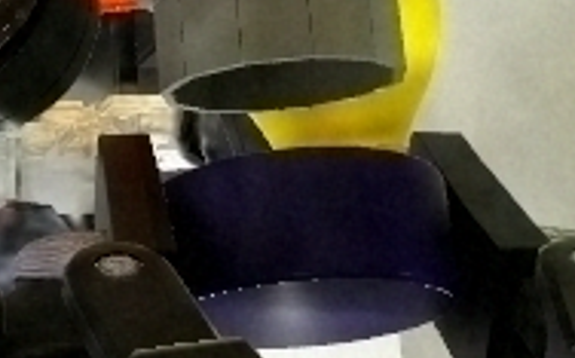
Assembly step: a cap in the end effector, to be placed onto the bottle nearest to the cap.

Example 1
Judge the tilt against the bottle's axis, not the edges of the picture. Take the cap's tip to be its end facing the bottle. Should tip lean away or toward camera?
toward
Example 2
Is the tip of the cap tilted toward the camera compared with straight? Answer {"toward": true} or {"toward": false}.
{"toward": false}
